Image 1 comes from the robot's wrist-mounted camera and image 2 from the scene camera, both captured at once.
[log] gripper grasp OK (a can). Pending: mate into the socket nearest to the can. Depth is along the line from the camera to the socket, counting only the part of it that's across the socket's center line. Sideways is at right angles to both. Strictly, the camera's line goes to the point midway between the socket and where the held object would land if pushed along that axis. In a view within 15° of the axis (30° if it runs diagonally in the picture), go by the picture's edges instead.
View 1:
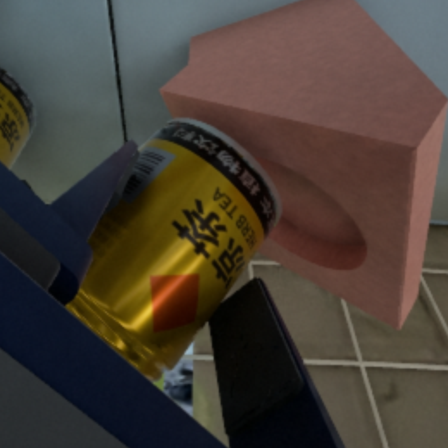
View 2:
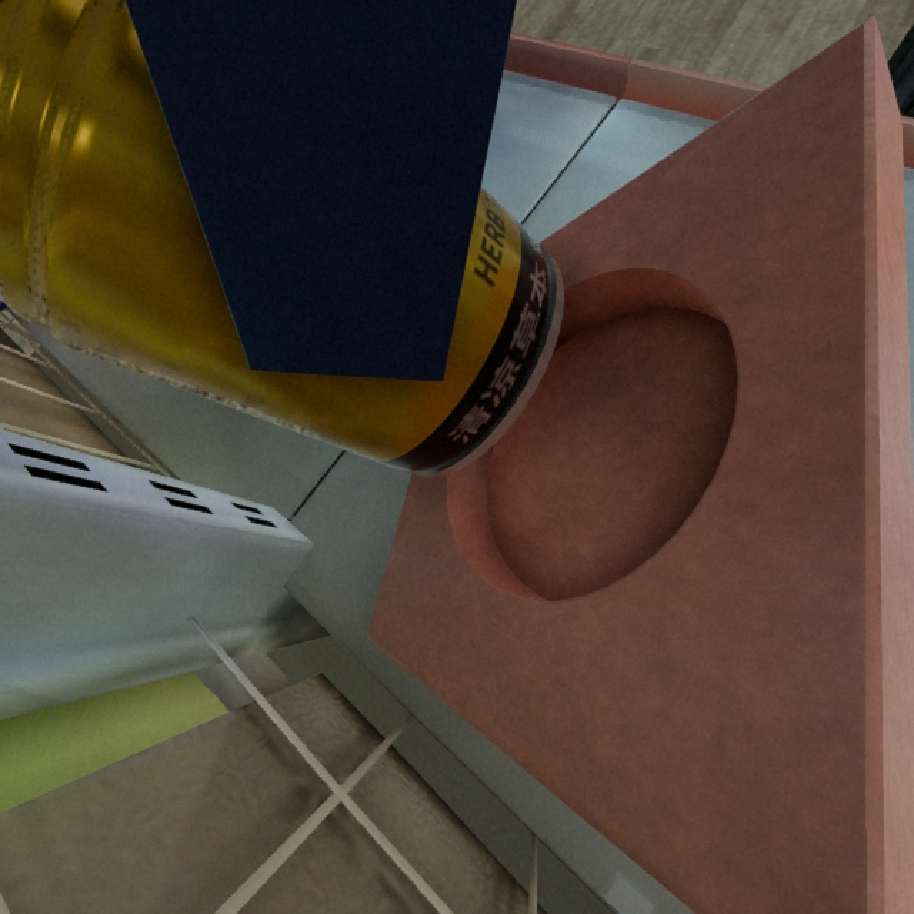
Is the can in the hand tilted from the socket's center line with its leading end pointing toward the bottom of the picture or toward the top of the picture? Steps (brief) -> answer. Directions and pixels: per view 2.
Leading end at (462, 362)
50 mm back along its center line: (271, 243)
If it were straight, that would be at (268, 250)
The difference has a component of 7.1 px toward the top of the picture
At about 5.21 px/mm, that's 7.1 / 5.21 = 1.4 mm
Its tail end leans asin(1.4 / 50) = 2° that way, so its leading end points toward the bottom of the picture
Answer: down

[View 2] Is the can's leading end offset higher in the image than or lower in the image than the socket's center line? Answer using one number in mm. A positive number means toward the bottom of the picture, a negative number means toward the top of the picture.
-3.4

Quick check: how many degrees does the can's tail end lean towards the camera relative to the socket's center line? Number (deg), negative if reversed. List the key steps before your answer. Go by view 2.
If it were straight, the can would be seen about 64° from end-on
It's seen about 62° from end-on
Its tail end leans 64 - 62 = 2° nearer to the camera, so its leading end points further from the camera
Answer: 2

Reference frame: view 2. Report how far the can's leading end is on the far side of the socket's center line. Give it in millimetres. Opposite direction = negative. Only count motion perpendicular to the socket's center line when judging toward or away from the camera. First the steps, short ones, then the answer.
View 2: leading end at (462, 362), socket at (545, 425)
View 1: leading end at (217, 176), socket at (287, 216)
Let g be the gap along the axis, d the offset away from view 2's camera, and s the offset downward in view 2
s ≈ -3.4 mm
In view 2 it looks 27.3 mm out along the axis: 0.75 g + 0.66 d + 0.02 s = 27.3
In view 1 it looks -34.2 mm across the axis (right is positive): -1.0 d = -34.2
Solving: g = 6.4 mm, d = 34.2 mm
Answer: 34.2
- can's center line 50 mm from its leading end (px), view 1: (141, 264)
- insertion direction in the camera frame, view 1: [0.64, -0.68, 0.36]
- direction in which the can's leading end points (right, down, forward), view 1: [0.62, -0.68, 0.39]
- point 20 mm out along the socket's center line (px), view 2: (470, 385)
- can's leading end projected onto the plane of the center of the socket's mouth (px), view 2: (481, 372)
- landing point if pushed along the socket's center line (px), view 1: (226, 166)
